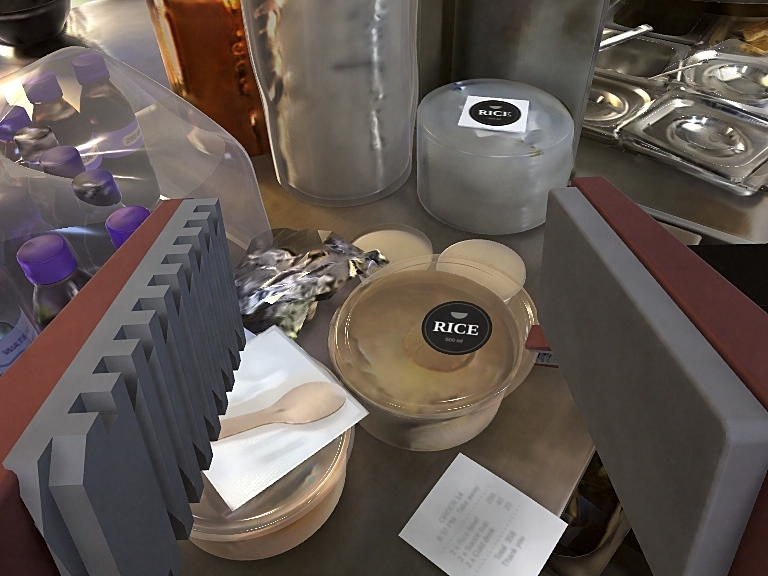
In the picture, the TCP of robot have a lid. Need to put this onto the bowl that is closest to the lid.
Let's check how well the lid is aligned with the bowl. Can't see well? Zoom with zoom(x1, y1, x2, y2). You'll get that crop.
zoom(250, 170, 590, 510)
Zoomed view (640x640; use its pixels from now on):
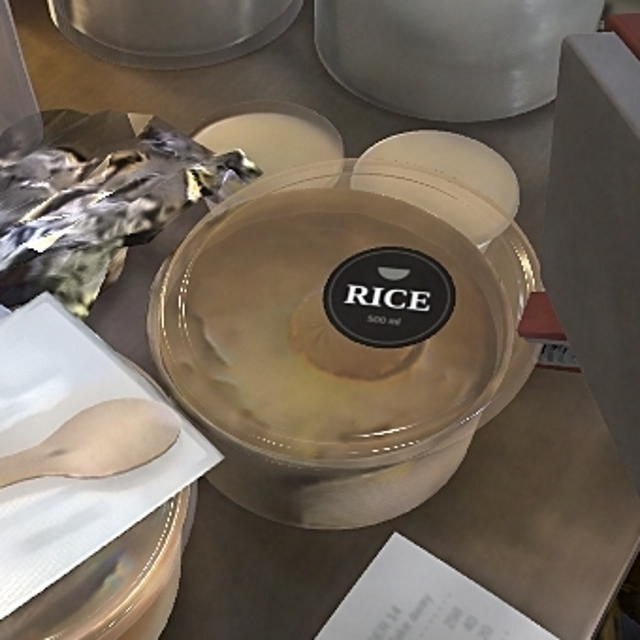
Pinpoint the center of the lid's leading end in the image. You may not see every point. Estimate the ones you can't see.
(348, 299)
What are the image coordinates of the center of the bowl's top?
(327, 309)
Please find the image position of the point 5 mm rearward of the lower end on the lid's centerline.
(347, 290)
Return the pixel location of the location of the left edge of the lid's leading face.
(159, 302)
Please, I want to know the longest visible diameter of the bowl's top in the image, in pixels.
368 px
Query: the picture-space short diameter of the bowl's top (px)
278 px
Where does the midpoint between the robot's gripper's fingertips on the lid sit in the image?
(534, 329)
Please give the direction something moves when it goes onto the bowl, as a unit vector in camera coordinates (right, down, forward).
[0.03, 0.71, 0.70]
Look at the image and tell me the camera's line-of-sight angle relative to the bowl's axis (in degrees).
41 deg
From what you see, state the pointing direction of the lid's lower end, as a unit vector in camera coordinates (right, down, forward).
[0.12, 0.69, 0.72]
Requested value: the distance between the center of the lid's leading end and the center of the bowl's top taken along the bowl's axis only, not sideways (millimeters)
10.5 mm
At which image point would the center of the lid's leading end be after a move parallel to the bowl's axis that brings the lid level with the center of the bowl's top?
(347, 316)
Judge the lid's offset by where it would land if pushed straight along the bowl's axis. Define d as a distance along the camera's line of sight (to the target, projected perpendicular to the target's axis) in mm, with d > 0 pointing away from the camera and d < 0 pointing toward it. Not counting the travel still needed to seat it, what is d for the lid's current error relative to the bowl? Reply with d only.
-3.2
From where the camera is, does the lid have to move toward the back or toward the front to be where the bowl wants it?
back
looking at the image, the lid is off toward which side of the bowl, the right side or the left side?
the right side
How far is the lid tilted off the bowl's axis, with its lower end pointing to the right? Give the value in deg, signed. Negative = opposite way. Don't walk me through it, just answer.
6
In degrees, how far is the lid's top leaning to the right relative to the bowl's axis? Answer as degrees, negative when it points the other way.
-6
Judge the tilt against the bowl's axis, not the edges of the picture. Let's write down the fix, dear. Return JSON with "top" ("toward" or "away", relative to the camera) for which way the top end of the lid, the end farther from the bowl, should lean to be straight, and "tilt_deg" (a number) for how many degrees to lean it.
{"top": "away", "tilt_deg": 2}
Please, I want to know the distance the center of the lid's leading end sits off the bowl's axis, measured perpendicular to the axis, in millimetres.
8.6 mm
